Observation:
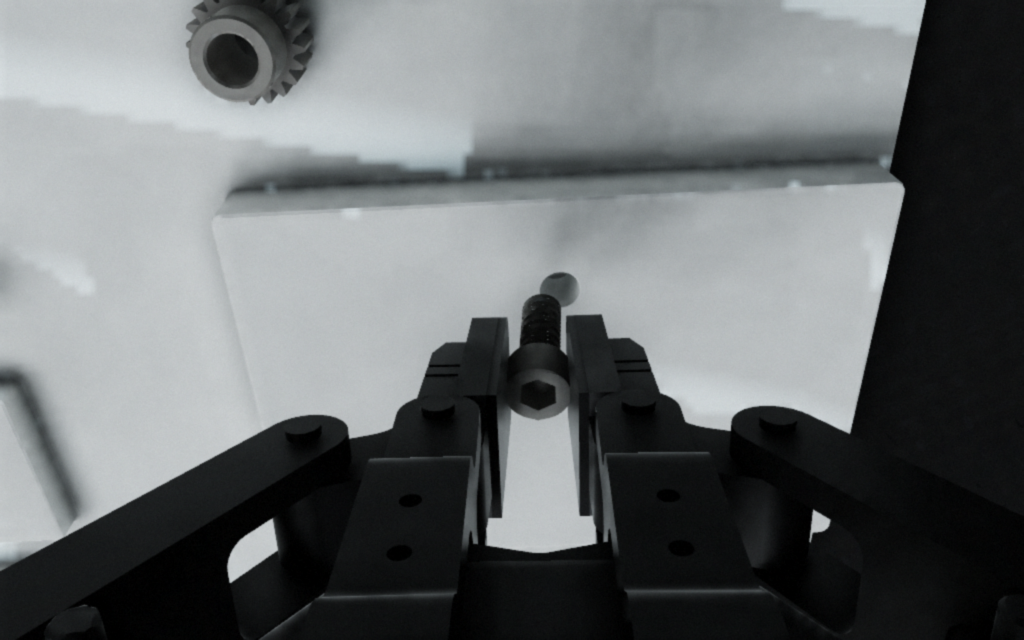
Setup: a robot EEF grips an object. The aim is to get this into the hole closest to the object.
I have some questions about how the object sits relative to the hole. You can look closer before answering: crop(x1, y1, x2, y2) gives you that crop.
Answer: crop(450, 220, 640, 410)
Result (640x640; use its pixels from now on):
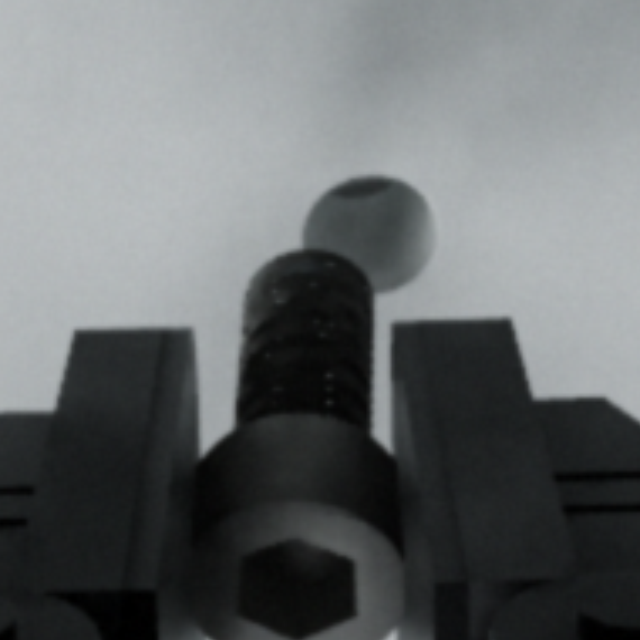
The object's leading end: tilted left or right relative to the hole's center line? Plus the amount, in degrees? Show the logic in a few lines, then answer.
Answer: Leading end at (309,297)
20 mm back along its center line: (299,496)
If it were straight, that would be at (331,473)
The difference has a component of 35.1 px left
At about 17.36 px/mm, that's 35.1 / 17.36 = 2.0 mm
Its tail end leans asin(2.0 / 20) = 6° that way, so its leading end points right
So: 6° right
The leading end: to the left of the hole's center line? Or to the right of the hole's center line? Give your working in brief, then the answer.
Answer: Leading end at (309,297), hole at (370,236)
Gap along the axis ≈ 11.8 mm
Pushed straight in, it lands at (298,208)
Its miss has a component of 67.9 px left
Scale that way ≈ 14.82 px/mm
Offset = 67.9 / 14.82 = 4.6 mm
So: left
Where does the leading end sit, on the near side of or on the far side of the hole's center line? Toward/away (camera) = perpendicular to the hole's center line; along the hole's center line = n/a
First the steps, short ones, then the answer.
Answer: Leading end at (309,297), hole at (370,236)
Gap along the axis ≈ 11.8 mm
Pushed straight in, it lands at (298,208)
Its miss has a component of 38.4 px to the near side
Scale that way ≈ 12.93 px/mm
Offset = 38.4 / 12.93 = 3.0 mm
So: near side
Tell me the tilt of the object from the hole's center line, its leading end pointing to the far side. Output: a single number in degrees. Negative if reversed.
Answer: -4
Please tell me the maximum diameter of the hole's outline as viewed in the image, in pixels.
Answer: 133
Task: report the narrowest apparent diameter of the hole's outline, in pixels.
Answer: 115
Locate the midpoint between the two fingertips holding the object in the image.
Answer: (297,529)
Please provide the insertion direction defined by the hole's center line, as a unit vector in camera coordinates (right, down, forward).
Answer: [-0.03, -0.52, 0.86]
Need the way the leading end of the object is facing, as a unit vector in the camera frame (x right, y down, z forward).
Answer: [0.06, -0.59, 0.81]
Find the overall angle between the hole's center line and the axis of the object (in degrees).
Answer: 7
